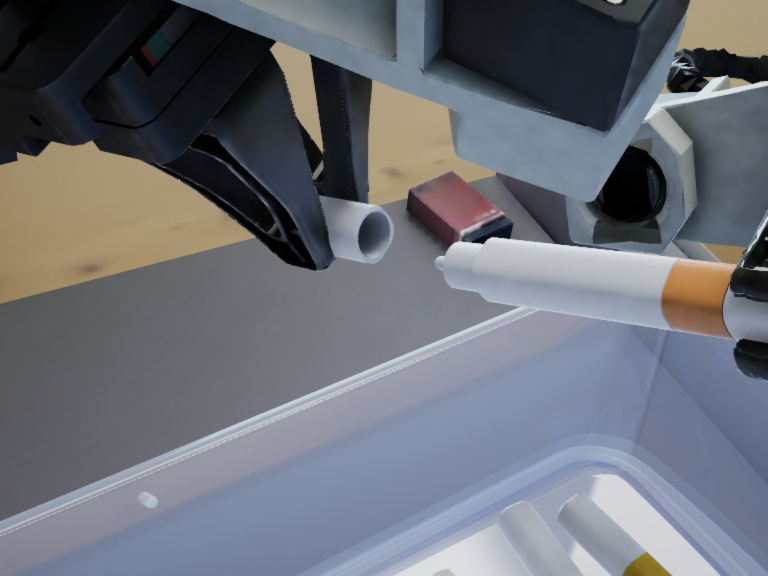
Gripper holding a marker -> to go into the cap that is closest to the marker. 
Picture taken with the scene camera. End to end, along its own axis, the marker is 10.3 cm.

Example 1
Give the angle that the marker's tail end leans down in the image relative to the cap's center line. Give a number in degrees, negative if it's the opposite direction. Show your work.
Leading end at x=436, y=262
50 mm back along its center line: x=632, y=288
If it were straight, that would be at x=633, y=304
The difference has a component of 14.9 px up in the image
At about 5.14 px/mm, that's 14.9 / 5.14 = 2.9 mm
Its tail end leans asin(2.9 / 50) = 3° that way, so its leading end points down in the image
Answer: -3

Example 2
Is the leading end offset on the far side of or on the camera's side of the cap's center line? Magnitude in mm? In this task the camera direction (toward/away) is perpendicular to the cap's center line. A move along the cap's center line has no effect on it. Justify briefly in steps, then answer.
Leading end at x=436, y=262, cap at x=374, y=235
Gap along the axis ≈ 20.0 mm
Pushed straight in, it lands at x=370, y=248
Its miss has a component of 1.4 px towards the camera
Scale that way ≈ 2.82 px/mm
Offset = 1.4 / 2.82 = 0.5 mm
Answer: 0.5 mm to the camera's side

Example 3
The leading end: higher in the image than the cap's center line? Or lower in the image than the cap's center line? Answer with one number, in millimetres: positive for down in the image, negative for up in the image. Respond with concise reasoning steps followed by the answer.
Leading end at x=436, y=262, cap at x=374, y=235
Gap along the axis ≈ 20.0 mm
Pushed straight in, it lands at x=370, y=248
Its miss has a component of 13.7 px down in the image
Scale that way ≈ 4.29 px/mm
Offset = 13.7 / 4.29 = 3.2 mm
Answer: 3.2
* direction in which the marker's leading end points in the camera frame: [-0.73, -0.12, 0.67]
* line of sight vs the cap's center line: 49°
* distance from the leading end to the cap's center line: 3.2 mm
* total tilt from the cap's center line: 4°
